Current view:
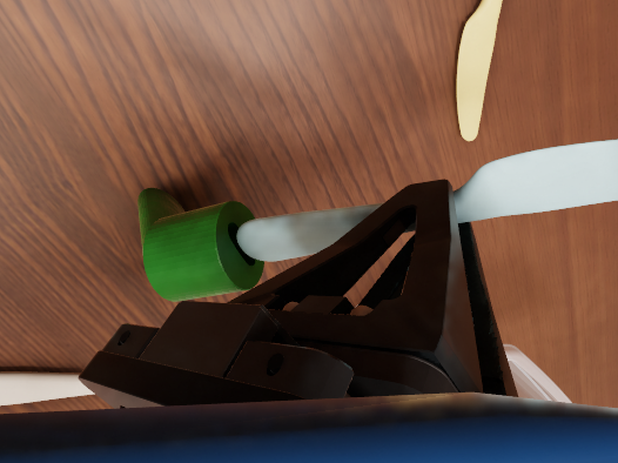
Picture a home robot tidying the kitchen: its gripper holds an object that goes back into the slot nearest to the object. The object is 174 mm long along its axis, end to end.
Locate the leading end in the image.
(242, 244)
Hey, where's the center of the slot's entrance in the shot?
(242, 244)
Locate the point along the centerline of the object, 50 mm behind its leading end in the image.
(343, 227)
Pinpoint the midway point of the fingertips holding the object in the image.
(438, 202)
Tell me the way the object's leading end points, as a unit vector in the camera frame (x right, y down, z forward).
[-0.81, 0.18, 0.56]
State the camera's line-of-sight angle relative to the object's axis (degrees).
49°
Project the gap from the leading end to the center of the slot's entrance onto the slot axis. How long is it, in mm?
0.2 mm
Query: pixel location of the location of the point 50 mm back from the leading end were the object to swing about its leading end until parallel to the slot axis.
(351, 221)
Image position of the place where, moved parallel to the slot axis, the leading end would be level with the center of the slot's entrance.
(241, 244)
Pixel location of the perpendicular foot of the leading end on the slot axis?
(242, 244)
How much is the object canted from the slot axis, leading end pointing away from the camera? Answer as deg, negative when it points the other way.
10
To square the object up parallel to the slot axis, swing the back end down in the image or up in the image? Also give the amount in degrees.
Up, 2°
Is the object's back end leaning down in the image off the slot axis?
Yes
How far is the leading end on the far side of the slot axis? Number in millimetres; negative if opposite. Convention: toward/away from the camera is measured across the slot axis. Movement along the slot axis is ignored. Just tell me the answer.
-0.3
